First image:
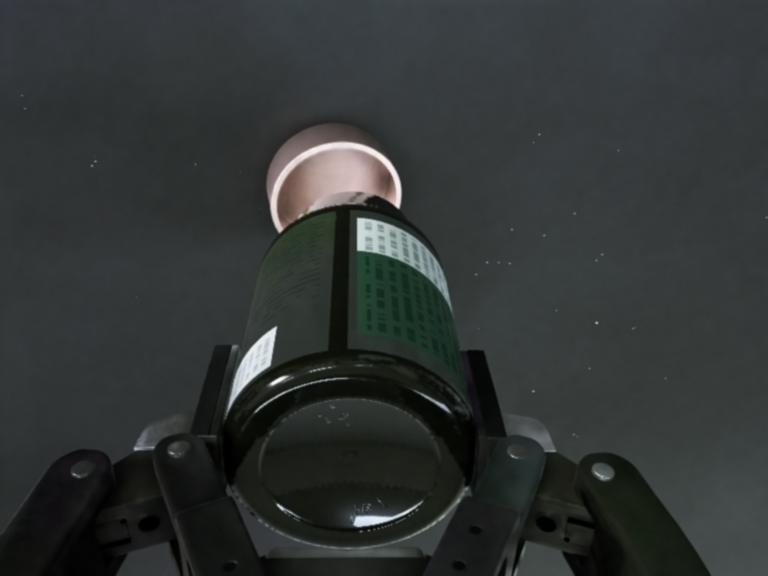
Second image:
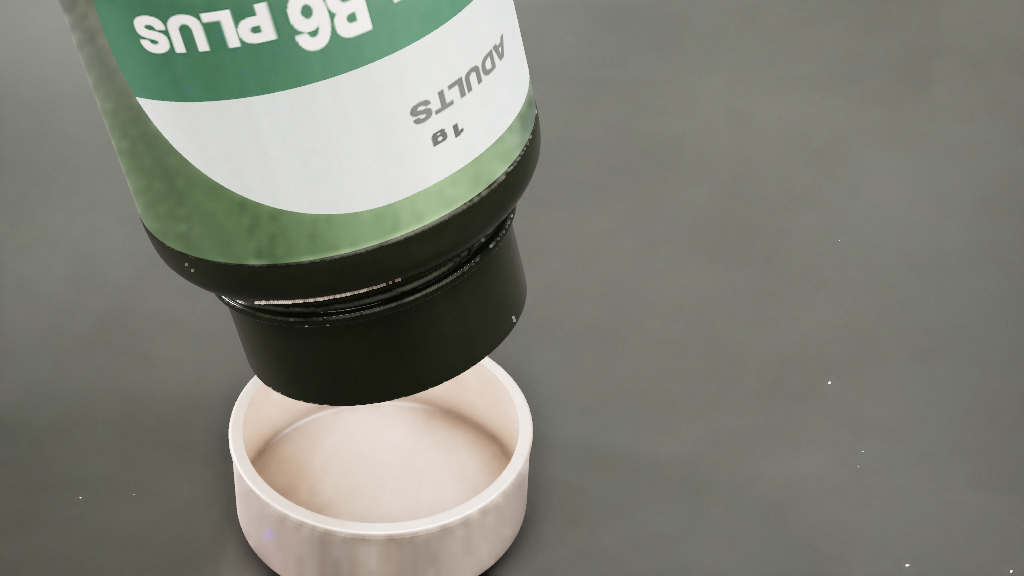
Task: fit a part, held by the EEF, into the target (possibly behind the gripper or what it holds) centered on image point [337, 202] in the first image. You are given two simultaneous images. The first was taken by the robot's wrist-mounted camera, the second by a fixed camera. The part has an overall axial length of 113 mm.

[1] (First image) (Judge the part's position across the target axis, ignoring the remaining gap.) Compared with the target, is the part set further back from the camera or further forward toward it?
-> Further back
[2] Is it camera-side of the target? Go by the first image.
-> No.
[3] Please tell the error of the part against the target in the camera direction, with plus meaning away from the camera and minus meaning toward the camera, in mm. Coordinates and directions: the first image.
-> +3.6 mm
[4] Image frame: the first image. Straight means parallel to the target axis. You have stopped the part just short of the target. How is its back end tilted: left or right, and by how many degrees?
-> Left, 10°
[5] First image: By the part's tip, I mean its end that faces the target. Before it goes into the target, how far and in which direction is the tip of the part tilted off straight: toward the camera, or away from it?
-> 10° away from the camera
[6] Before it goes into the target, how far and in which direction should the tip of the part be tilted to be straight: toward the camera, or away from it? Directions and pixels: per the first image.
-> 10° toward the camera
